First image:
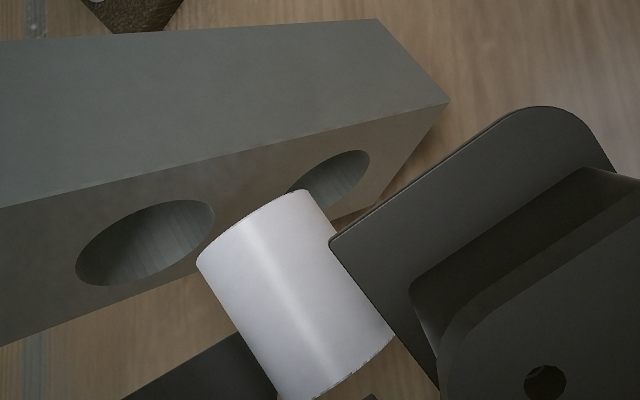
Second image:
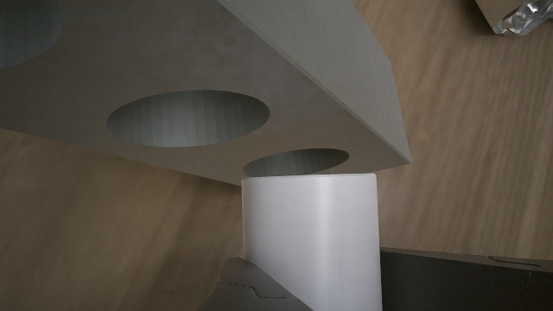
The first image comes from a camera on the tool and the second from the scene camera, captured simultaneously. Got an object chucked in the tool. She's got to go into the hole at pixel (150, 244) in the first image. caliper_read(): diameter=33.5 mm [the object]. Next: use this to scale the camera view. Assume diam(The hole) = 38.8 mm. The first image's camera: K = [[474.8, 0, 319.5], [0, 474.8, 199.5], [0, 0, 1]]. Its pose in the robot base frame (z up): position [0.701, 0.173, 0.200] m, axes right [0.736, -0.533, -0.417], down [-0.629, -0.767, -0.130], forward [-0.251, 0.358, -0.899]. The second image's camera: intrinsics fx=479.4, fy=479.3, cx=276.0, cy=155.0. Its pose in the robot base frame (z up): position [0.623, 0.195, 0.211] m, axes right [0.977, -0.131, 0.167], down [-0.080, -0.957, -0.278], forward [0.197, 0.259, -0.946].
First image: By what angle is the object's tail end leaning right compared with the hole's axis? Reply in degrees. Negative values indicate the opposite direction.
4
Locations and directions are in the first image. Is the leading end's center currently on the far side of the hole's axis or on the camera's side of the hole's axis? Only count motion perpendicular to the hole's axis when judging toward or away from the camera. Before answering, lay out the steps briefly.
The first image: leading end at (252,226), hole at (150,244)
The second image: leading end at (308,175), hole at (190,122)
Let g be the gap along the axis, d the offset away from the first image's camera, and s the offset to the right in the first image
s ≈ 25.4 mm
In the first image it looks 7.1 mm out along the axis: 0.89 g + 0.44 d - 0.05 s = 7.1
In the second image it looks 27.8 mm across the axis (right is positive): -0.54 d + 0.84 s = 27.8
Solving: g = 15.3 mm, d = -12.0 mm
Answer: camera's side
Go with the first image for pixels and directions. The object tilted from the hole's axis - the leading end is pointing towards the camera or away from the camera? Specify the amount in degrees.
towards, 13 degrees
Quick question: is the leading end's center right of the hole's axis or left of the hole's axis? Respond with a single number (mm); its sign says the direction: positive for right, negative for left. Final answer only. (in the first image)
25.4
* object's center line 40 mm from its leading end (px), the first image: (342,360)
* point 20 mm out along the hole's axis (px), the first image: (181,306)
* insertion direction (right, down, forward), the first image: [-0.53, -0.77, 0.36]
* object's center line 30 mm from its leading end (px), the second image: (312,296)
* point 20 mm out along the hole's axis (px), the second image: (198,203)
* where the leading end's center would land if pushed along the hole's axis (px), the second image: (299,119)
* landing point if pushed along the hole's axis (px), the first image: (225,182)
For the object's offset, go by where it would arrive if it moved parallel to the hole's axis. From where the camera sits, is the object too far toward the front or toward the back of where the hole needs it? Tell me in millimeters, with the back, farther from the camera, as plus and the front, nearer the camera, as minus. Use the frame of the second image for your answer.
+7.0 mm
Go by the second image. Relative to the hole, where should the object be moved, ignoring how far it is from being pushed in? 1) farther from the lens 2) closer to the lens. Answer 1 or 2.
2
